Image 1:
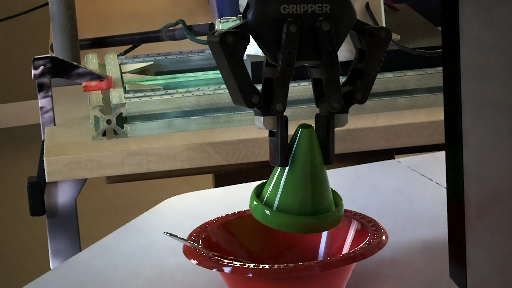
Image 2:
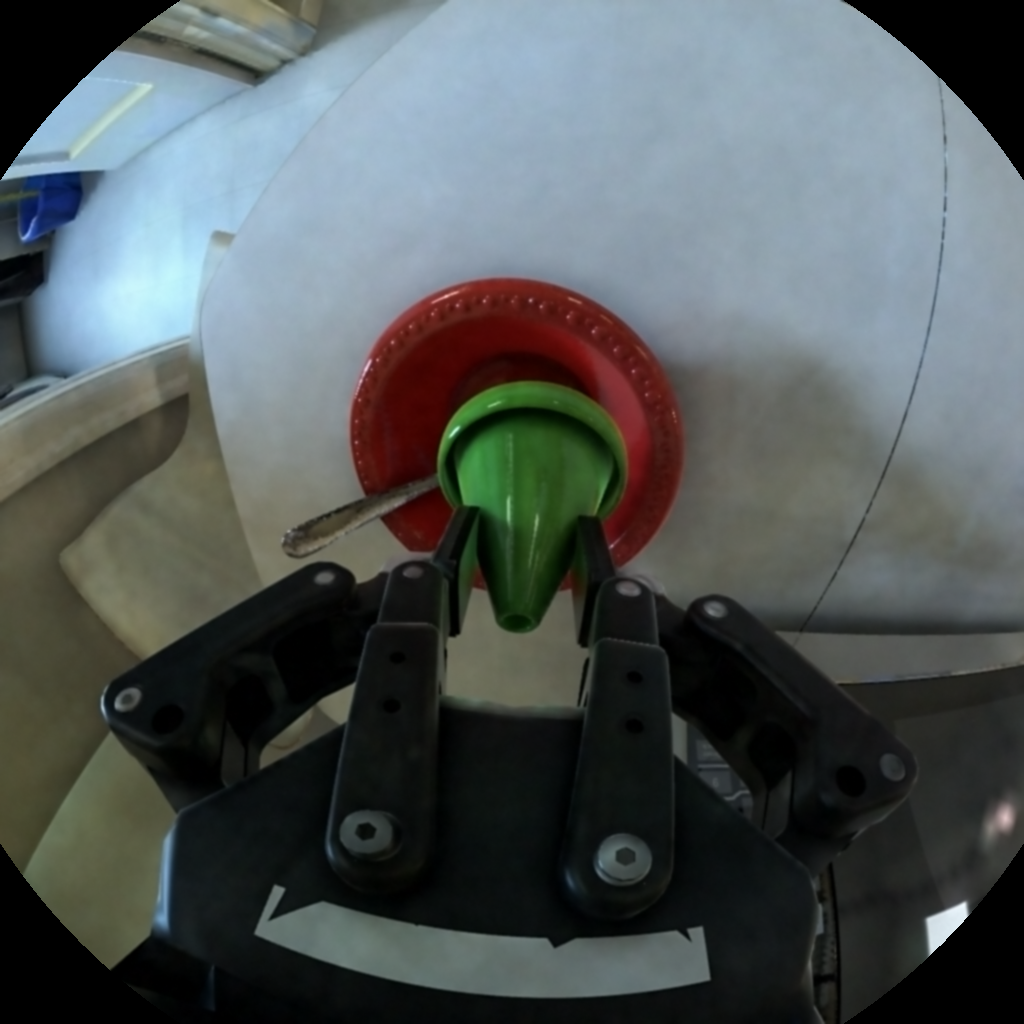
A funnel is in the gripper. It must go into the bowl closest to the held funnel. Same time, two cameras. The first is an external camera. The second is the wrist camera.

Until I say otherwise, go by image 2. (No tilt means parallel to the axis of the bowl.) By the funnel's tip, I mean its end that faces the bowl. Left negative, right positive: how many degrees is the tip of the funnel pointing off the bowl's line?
-9°

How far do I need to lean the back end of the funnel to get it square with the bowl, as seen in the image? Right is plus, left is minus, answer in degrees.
-9°

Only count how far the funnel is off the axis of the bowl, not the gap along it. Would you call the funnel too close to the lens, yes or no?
Yes

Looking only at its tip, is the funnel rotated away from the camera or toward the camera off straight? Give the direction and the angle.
Toward the camera, 10°

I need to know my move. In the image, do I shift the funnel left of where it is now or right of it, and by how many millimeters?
Left of it, 10.3 mm

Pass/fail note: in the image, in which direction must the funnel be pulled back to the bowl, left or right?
Left

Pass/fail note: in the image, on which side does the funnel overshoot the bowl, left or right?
Right
